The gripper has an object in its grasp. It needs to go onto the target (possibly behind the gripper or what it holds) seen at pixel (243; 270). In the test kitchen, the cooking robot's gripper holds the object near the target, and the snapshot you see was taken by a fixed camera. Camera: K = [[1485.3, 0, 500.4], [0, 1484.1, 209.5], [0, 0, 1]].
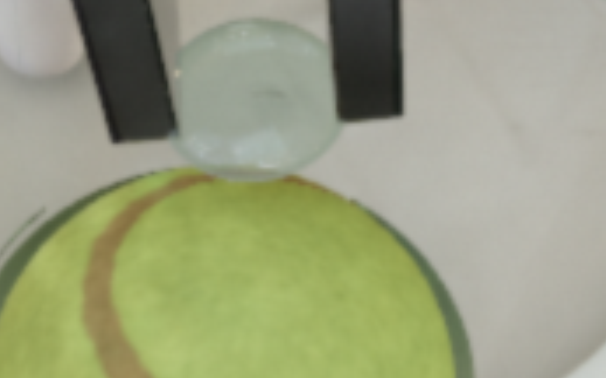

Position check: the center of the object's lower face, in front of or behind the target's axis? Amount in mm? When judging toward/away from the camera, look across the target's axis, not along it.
3.4 mm behind
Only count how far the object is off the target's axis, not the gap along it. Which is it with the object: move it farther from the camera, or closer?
Move it closer to the camera, 3.4 mm.
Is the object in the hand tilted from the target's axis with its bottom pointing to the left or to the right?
Right
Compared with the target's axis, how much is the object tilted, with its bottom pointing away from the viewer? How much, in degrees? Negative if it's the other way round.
3
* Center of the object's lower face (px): [256, 114]
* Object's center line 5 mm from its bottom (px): [252, 87]
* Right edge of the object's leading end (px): [347, 119]
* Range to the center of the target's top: 18.6 cm
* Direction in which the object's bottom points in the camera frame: [-0.05, 0.54, 0.84]
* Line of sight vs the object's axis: 37°
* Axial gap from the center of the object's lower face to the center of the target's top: 26.5 mm
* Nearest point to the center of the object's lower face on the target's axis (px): [262, 139]
